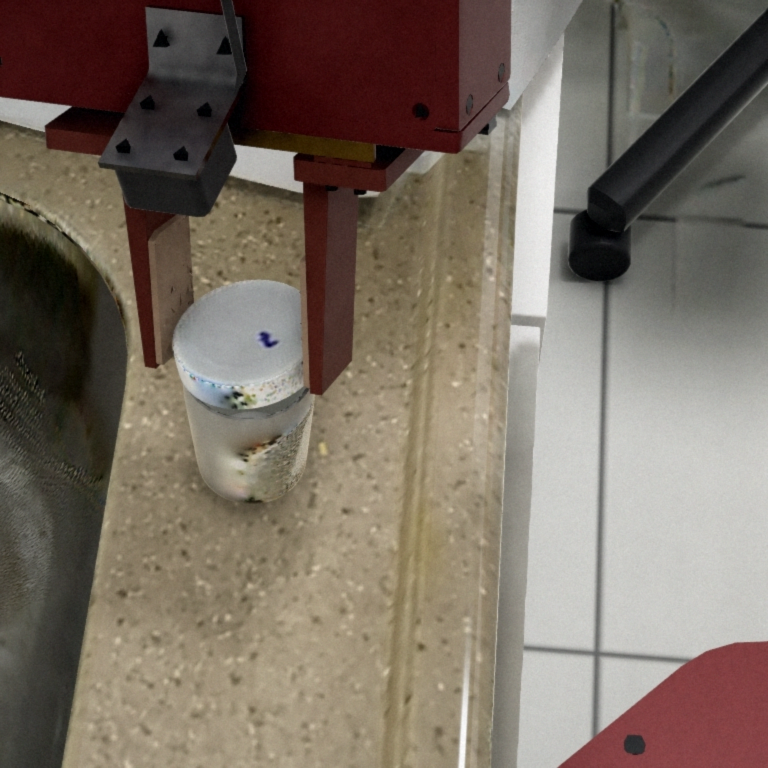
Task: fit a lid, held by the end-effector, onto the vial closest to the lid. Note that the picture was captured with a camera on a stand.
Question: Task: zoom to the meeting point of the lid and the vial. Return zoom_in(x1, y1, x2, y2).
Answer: zoom_in(120, 180, 410, 470)
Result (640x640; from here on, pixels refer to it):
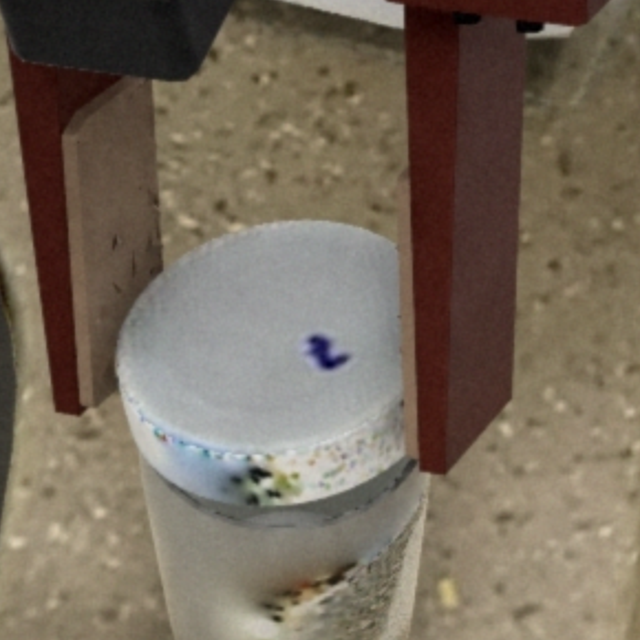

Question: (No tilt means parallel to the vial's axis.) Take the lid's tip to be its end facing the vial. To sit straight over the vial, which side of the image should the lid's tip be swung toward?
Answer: Left
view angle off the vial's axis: 35°
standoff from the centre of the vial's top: 5 mm
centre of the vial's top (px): (284, 405)

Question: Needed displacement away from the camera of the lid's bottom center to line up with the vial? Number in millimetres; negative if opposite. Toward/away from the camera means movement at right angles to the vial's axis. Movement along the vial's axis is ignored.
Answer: 1

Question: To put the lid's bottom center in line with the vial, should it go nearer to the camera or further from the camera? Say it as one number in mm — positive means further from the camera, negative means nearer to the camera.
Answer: 1
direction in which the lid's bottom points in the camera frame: [0.14, 0.68, 0.72]
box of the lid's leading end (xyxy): [128, 269, 452, 508]
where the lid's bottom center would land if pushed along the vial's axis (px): (291, 410)
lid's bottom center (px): (290, 386)

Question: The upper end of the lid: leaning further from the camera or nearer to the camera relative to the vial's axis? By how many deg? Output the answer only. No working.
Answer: 10° further

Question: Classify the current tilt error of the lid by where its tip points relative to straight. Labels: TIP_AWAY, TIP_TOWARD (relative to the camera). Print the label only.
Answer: TIP_TOWARD
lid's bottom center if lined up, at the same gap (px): (283, 382)
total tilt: 13°
